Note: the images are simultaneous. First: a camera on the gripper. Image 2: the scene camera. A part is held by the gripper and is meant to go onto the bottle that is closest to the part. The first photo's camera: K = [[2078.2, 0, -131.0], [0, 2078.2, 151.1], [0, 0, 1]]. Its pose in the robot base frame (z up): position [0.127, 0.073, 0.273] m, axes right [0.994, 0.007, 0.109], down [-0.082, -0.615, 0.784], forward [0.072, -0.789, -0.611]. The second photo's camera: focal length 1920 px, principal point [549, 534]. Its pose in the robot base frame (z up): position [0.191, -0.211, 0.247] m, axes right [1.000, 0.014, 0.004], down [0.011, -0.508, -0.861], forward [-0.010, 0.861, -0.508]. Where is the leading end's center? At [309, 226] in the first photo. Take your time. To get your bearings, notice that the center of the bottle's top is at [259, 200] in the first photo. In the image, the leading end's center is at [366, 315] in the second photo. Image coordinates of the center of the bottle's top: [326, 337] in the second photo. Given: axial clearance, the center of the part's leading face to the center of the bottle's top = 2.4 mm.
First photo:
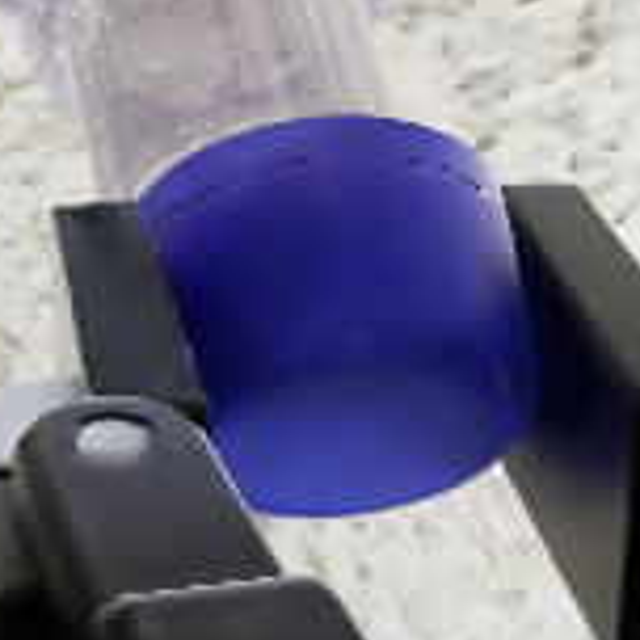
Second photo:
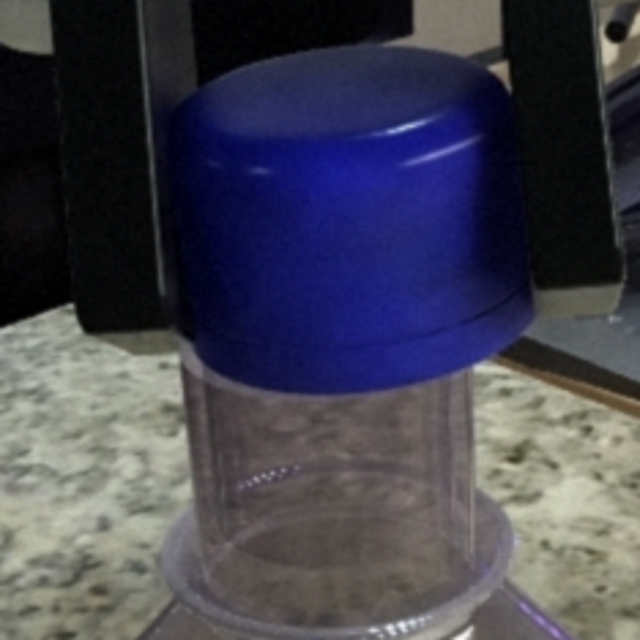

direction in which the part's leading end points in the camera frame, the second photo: [0.08, 0.85, 0.52]
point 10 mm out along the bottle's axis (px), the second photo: [319, 228]

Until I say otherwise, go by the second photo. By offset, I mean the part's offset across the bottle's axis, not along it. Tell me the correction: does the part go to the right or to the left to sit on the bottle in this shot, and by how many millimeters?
To the left, 4 millimeters

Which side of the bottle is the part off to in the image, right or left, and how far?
Right, 4 mm
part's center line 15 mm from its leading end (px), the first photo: [338, 389]
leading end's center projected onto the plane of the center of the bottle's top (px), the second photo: [368, 341]

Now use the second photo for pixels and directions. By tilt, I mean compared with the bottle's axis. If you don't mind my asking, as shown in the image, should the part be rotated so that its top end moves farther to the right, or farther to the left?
Its top end should move 5° farther to the right.

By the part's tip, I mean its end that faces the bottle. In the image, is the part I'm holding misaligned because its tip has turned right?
Yes
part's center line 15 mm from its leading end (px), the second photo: [341, 148]
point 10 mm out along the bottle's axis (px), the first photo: [288, 303]
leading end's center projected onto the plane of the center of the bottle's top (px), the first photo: [302, 202]

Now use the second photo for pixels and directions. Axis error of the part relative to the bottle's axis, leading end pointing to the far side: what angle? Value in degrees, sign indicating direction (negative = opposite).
1
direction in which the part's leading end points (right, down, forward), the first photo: [-0.02, -0.80, 0.60]
